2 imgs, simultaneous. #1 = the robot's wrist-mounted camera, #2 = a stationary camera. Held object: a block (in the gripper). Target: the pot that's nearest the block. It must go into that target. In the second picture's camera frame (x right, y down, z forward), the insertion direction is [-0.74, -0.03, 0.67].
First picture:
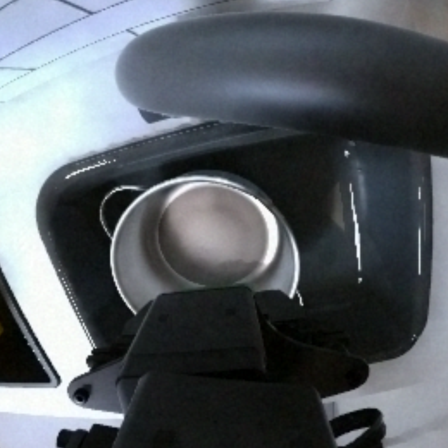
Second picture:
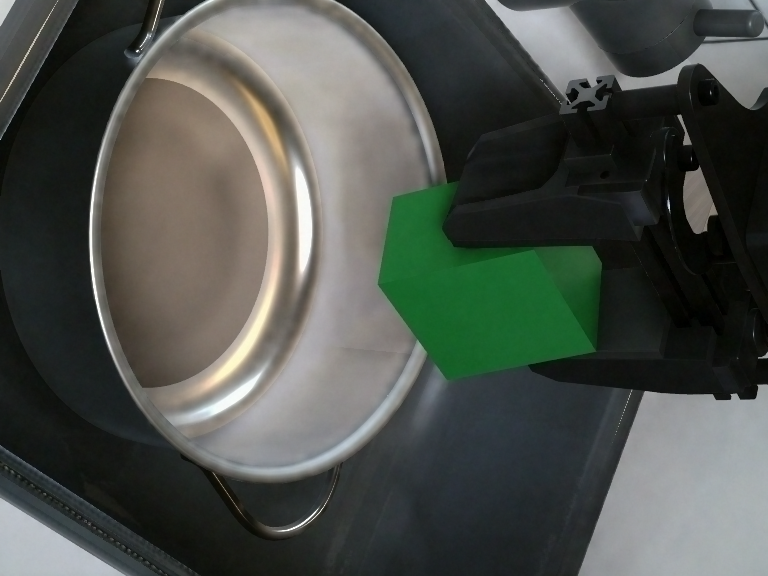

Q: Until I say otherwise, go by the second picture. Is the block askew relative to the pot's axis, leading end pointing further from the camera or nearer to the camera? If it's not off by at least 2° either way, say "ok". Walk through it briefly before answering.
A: If it were straight, the block would be seen about 49° from end-on
It's seen about 66° from end-on
Its back end leans 66 - 49 = 17° further from the camera, so its leading end points nearer to the camera
So: Nearer
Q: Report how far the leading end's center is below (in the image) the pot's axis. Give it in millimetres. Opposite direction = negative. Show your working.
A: Leading end at (420, 289), pot at (290, 235)
Gap along the axis ≈ 36.4 mm
Pushed straight in, it lands at (310, 284)
Its miss has a component of 48.6 px toward the bottom of the picture
Scale that way ≈ 4.04 px/mm
Offset = 48.6 / 4.04 = 12.0 mm
So: 12.0
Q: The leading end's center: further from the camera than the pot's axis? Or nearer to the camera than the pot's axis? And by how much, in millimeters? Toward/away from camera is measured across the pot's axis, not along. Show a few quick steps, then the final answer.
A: The second picture: leading end at (420, 289), pot at (290, 235)
The first picture: leading end at (219, 309), pot at (202, 271)
Let g be the gap along the axis, d the offset away from the second picture's camera, and s the offset downward in the second picture
s ≈ 12.0 mm
In the second picture it looks 30.6 mm out along the axis: 0.7 g + 0.72 d - 0.02 s = 30.6
In the first picture it looks 17.6 mm out along the axis: 0.49 g - 0.75 d + 0.45 s = 17.6
Solving: g = 36.4 mm, d = 7.5 mm
So: Further, 7.5 mm
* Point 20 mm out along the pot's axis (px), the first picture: (197, 287)
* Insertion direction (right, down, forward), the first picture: [0.14, -0.43, 0.89]
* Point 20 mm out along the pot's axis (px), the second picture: (349, 236)
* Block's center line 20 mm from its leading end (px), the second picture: (498, 272)
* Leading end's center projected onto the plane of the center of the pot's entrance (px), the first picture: (224, 277)
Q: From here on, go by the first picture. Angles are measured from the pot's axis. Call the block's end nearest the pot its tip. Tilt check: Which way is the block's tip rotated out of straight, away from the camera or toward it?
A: The tip is rotated 21° away from the camera.
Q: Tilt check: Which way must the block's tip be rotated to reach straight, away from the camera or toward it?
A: The tip must be rotated 21° toward the camera.
